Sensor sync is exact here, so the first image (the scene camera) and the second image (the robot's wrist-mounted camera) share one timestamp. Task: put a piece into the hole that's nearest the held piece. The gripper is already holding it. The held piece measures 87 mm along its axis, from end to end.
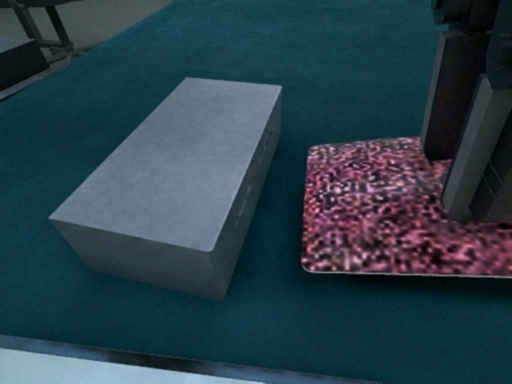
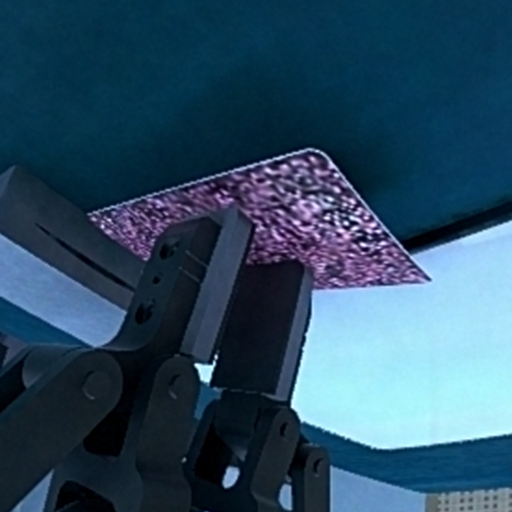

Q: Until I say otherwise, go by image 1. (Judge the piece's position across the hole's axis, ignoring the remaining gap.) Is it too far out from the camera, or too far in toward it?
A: Too far in toward the camera, 3.3 mm.
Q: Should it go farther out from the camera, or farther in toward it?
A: Farther out from the camera, 3.3 mm.
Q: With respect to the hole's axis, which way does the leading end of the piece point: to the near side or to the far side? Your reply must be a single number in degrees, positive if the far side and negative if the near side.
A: 4
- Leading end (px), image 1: [305, 194]
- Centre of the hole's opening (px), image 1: [258, 165]
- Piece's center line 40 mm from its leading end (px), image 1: [442, 187]
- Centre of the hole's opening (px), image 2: [99, 268]
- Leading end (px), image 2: [150, 260]
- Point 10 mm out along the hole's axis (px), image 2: [117, 263]
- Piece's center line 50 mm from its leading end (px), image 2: [261, 246]
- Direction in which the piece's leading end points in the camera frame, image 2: [-0.66, 0.10, 0.74]
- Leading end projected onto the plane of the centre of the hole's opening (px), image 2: [116, 271]
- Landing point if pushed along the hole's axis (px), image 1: [253, 185]
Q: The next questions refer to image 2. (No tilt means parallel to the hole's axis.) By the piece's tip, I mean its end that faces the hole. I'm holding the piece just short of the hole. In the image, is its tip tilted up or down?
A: Up
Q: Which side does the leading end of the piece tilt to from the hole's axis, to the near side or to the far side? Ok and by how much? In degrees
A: Far side, 11 deg
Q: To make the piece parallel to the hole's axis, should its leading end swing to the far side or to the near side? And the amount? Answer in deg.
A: Near side, 11 deg
